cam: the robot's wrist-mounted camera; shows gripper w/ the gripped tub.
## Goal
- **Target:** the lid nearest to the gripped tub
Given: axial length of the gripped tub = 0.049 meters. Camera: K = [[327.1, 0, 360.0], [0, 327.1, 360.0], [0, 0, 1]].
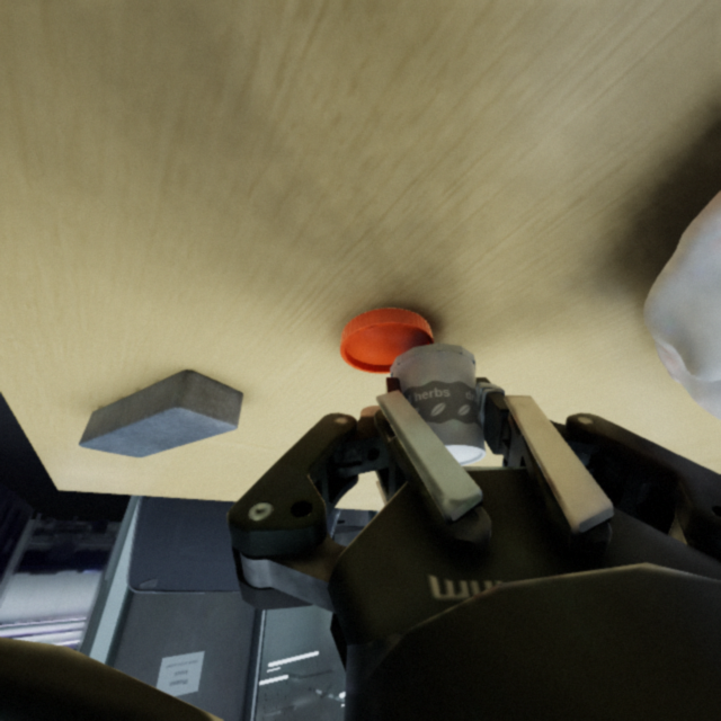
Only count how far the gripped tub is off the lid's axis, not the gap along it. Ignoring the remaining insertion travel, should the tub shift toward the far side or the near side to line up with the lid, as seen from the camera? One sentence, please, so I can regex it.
It should shift toward the near side.

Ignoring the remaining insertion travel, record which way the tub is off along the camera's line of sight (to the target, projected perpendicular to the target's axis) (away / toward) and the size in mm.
Away, 7 mm

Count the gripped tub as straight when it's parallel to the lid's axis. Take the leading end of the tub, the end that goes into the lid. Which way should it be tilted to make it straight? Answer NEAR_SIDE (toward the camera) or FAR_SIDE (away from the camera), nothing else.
NEAR_SIDE

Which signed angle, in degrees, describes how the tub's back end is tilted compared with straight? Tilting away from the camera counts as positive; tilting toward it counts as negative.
-2°

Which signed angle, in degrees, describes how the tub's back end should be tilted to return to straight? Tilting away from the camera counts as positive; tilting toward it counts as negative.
+2°

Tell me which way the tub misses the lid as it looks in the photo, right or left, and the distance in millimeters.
Right, 23 millimeters

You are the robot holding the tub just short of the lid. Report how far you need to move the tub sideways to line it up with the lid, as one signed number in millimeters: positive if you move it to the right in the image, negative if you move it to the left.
-23 mm

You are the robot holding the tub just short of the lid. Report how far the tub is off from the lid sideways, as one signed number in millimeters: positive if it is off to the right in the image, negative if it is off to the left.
+23 mm
